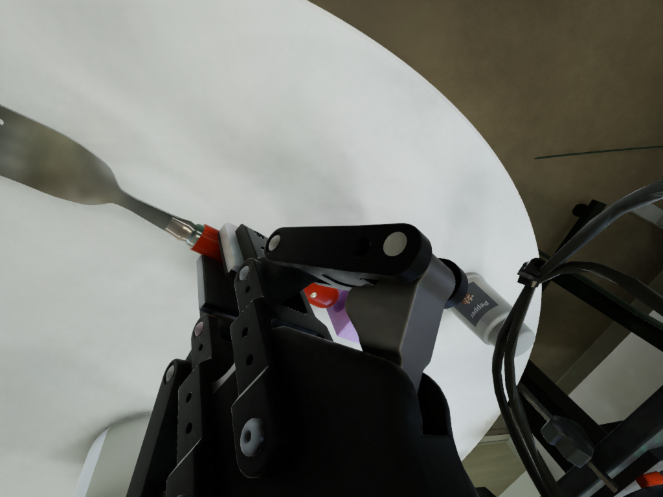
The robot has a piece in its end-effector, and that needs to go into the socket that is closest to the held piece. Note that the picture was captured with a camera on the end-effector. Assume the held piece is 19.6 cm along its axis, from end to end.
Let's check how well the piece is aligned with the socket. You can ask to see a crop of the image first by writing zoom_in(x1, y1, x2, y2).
zoom_in(270, 250, 370, 350)
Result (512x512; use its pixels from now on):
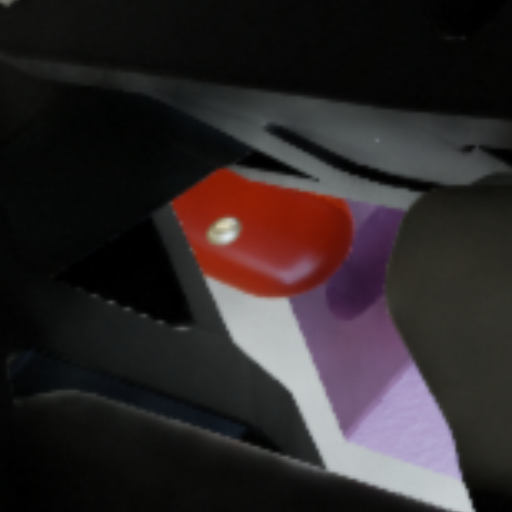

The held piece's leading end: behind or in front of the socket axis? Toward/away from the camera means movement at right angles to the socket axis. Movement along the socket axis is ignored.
Behind

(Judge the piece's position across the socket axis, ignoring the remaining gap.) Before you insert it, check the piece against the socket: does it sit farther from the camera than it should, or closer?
Farther

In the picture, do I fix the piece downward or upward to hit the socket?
Fix it upward in the picture.

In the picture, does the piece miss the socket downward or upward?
It misses downward in the picture.

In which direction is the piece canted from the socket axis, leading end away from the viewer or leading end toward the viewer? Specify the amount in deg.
Away, 4°

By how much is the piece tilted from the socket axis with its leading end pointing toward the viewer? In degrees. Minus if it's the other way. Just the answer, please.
-4
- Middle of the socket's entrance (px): (377, 252)
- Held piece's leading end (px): (335, 258)
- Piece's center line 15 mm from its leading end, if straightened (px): (240, 218)
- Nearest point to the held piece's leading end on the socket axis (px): (363, 246)
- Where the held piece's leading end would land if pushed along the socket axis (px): (349, 264)
